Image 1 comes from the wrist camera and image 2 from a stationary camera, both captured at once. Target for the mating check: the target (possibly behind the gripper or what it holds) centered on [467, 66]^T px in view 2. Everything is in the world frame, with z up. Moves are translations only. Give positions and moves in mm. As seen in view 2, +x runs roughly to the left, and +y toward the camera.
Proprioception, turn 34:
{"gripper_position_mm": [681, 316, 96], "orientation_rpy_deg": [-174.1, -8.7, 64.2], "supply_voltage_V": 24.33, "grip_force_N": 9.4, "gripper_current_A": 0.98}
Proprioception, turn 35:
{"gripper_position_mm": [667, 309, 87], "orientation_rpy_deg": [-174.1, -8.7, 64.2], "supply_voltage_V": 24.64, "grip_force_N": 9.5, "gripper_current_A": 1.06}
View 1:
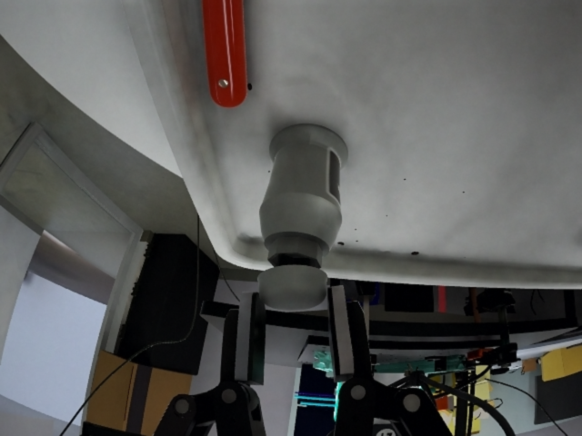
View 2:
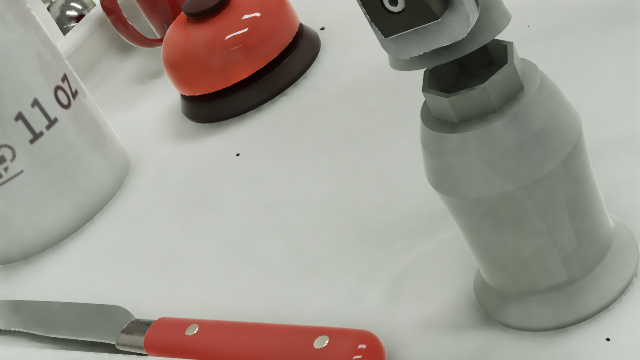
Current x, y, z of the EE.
[667, 309, 87]
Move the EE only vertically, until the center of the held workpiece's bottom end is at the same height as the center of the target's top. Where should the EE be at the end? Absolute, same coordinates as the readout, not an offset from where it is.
[667, 309, 79]
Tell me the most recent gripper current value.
1.06 A
